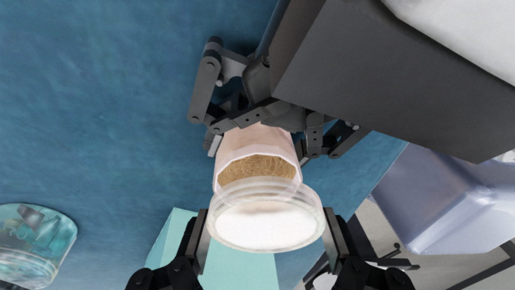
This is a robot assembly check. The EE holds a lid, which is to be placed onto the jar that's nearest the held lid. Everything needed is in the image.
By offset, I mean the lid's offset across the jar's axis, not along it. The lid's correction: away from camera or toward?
Away from the camera.
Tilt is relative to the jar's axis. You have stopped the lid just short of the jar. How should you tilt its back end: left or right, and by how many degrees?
Right, 6°
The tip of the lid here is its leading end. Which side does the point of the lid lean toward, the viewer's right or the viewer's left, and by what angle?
The viewer's right, 6°
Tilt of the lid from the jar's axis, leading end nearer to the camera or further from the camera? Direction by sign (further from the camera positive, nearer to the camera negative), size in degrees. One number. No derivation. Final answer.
-2
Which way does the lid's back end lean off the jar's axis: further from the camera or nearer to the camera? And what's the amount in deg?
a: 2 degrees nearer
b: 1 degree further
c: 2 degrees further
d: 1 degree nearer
c
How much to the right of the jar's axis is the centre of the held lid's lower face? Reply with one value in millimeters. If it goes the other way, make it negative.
4.1
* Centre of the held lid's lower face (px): (265, 211)
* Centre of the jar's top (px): (256, 185)
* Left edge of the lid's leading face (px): (211, 213)
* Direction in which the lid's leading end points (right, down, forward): [0.01, -0.67, 0.74]
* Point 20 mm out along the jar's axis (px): (259, 205)
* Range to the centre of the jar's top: 18.4 cm
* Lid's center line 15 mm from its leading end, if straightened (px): (267, 229)
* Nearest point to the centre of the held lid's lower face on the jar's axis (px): (260, 214)
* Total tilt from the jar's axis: 7 degrees
